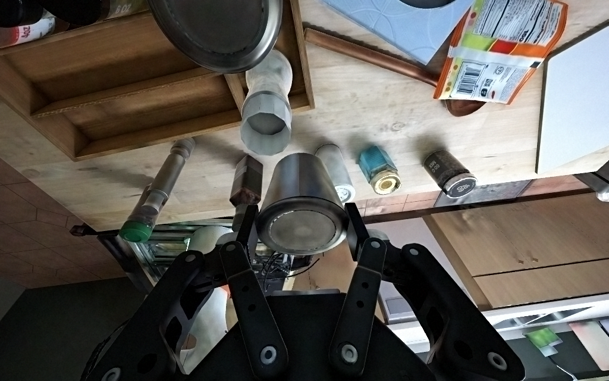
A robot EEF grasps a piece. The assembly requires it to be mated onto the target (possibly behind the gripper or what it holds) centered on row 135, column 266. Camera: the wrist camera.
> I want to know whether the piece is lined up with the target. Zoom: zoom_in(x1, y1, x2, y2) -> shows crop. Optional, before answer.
zoom_in(210, 110, 390, 290)
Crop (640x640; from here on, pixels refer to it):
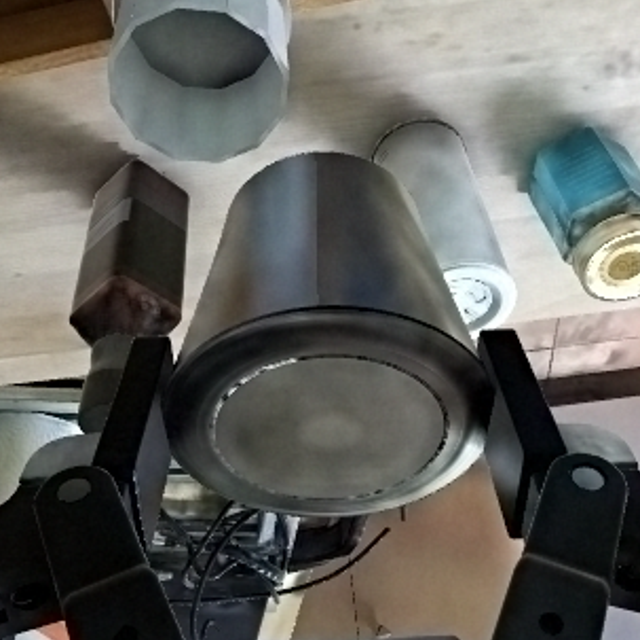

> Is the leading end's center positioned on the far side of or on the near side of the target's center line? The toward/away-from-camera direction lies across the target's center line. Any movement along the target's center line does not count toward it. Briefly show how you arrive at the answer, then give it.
Leading end at x=322, y=233, target at x=199, y=88
Gap along the axis ≈ 20.0 mm
Pushed straight on, it lands at x=316, y=184
Its miss has a component of 98.1 px to the far side
Scale that way ≈ 3.38 px/mm
Offset = 98.1 / 3.38 = 29.0 mm
Answer: far side

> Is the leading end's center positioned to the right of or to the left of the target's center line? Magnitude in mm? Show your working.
Leading end at x=322, y=233, target at x=199, y=88
Gap along the axis ≈ 20.0 mm
Pushed straight on, it lands at x=316, y=184
Its miss has a component of 112.9 px right
Scale that way ≈ 3.99 px/mm
Offset = 112.9 / 3.99 = 28.3 mm
Answer: 28.3 mm right
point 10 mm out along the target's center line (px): x=197, y=111
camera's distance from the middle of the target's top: 19.2 cm
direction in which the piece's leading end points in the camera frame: [-0.03, -0.68, 0.73]
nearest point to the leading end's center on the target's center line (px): x=196, y=136
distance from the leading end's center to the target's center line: 40.5 mm
